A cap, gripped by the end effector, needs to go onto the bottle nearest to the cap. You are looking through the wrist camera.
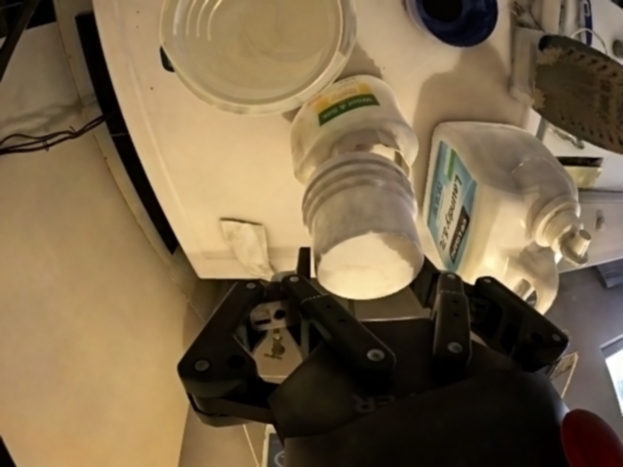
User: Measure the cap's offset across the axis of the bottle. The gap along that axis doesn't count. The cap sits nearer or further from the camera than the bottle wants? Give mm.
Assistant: Nearer, 6.3 mm.
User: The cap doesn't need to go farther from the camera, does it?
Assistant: Yes, it does.
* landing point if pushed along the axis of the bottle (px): (353, 177)
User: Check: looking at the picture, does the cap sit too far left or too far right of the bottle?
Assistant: Too far left
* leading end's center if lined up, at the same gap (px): (376, 201)
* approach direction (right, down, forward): [0.02, -0.69, 0.72]
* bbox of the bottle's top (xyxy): [329, 142, 411, 212]
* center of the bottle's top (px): (371, 180)
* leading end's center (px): (357, 198)
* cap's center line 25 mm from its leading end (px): (362, 222)
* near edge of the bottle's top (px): (362, 143)
